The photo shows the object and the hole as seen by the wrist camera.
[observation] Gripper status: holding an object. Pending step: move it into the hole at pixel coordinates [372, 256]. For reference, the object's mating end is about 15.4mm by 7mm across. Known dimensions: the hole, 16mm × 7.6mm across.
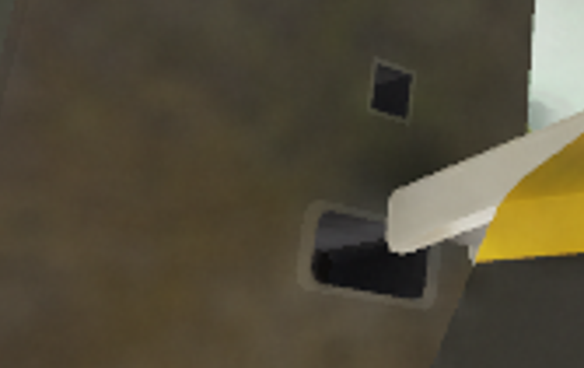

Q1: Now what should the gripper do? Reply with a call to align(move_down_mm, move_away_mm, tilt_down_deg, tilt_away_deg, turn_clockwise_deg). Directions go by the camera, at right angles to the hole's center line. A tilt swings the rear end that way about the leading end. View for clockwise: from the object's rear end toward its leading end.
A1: align(1.2, -7.8, 7, 3, -1)
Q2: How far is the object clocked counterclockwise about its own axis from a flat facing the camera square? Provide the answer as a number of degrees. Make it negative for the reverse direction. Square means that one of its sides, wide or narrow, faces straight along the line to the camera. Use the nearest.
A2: -26
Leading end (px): (437, 233)
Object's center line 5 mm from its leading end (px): (465, 221)
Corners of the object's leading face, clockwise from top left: (383, 190), (489, 214), (488, 273), (379, 253)
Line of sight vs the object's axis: 41°
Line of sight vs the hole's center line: 42°
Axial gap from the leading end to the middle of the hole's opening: 2 mm
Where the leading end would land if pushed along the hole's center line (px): (424, 235)
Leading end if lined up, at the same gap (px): (385, 253)
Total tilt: 8°
